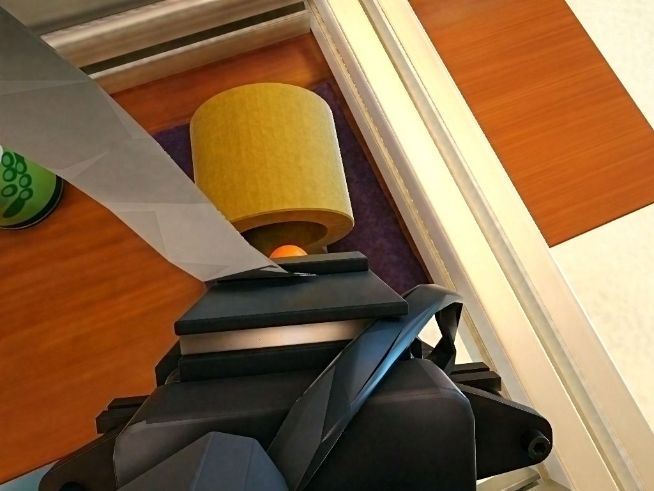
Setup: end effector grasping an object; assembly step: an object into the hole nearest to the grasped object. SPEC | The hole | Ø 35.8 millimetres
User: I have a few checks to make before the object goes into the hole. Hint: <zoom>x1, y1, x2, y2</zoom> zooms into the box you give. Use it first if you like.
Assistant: <zoom>160, 100, 420, 360</zoom>
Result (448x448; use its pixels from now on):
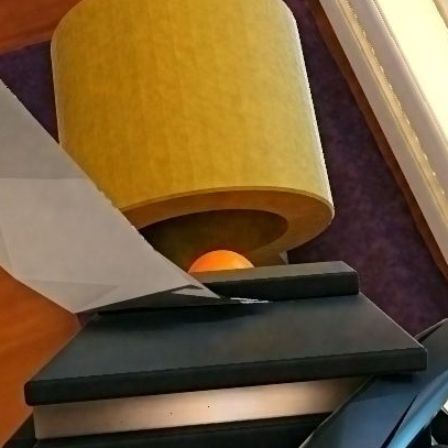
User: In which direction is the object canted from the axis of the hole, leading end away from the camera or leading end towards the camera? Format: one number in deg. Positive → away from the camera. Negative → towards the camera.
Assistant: -17.6
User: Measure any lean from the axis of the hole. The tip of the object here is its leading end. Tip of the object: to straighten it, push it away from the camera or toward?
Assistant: Away
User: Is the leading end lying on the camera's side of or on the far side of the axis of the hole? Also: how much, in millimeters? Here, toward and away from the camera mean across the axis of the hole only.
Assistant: 13.8 mm to the camera's side
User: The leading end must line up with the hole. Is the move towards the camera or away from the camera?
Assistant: Away
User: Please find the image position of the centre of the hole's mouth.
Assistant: (206, 239)
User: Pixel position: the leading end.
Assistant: (217, 250)
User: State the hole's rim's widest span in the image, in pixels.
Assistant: 170
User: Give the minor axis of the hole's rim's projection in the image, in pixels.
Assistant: 49
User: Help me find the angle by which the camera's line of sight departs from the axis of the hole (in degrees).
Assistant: 73.1
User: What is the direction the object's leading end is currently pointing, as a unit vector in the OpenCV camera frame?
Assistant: [-0.13, -0.99, -0.05]
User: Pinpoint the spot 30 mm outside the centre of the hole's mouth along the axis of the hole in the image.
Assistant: (227, 379)
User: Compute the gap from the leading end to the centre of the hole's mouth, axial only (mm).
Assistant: 6.8
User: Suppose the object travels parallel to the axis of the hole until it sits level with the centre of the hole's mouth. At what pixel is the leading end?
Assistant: (212, 217)
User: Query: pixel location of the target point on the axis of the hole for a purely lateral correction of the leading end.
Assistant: (210, 269)
